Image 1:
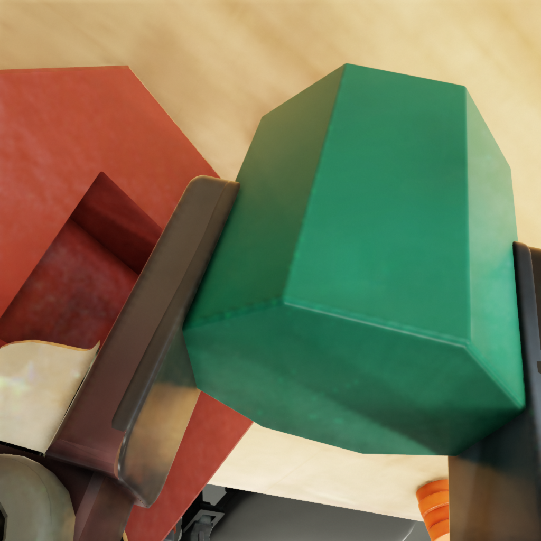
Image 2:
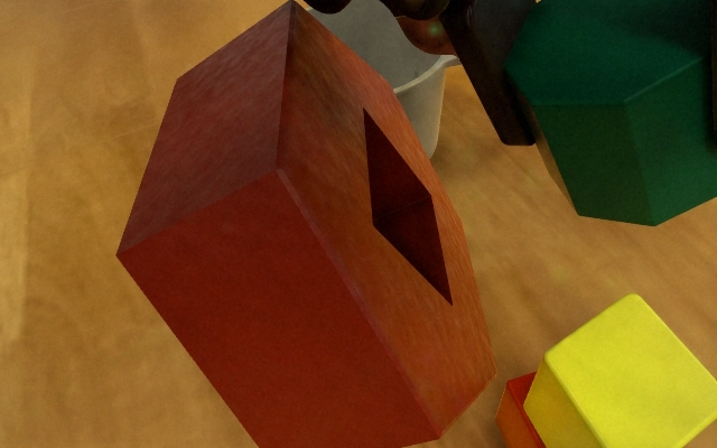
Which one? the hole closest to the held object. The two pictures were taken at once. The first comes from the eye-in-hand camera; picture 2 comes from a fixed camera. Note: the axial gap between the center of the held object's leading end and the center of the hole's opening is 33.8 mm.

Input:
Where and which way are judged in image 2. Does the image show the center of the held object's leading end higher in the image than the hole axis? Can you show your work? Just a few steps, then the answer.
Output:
Leading end at (541, 145), hole at (408, 207)
Gap along the axis ≈ 33.8 mm
Pushed straight in, it lands at (403, 206)
Its miss has a component of 3.0 px up in the image
Scale that way ≈ 4.08 px/mm
Offset = 3.0 / 4.08 = 0.7 mm
Final answer: yes
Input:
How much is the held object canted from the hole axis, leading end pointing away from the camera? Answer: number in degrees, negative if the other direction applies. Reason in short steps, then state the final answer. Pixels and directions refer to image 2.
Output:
Leading end at (541, 145)
30 mm back along its center line: (684, 65)
If it were straight, that would be at (696, 76)
The difference has a component of 5.1 px away from the camera
At about 1.62 px/mm, that's 5.1 / 1.62 = 3.1 mm
Its tail end leans asin(3.1 / 30) = 6° that way, so its leading end points toward the camera
Final answer: -6
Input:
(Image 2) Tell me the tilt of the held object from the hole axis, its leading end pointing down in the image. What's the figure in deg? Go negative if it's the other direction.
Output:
6
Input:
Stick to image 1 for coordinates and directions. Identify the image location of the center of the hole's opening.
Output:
(128, 299)
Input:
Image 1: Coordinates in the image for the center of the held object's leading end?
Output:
(259, 297)
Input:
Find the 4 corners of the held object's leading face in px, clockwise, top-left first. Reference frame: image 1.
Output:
(252, 182), (313, 244), (267, 431), (177, 378)
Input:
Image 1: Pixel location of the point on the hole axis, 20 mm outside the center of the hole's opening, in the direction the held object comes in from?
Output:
(198, 286)
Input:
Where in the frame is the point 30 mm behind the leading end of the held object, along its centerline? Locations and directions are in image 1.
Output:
(434, 248)
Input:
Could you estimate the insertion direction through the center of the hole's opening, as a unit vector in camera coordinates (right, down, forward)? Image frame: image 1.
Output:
[-0.82, 0.15, 0.56]
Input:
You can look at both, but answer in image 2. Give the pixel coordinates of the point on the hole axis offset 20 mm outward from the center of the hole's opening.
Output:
(484, 173)
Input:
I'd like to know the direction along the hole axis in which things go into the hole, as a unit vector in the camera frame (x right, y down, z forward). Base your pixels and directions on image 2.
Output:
[-0.84, 0.37, 0.39]
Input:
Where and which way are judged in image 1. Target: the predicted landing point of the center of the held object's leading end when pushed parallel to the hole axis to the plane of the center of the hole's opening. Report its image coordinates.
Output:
(129, 316)
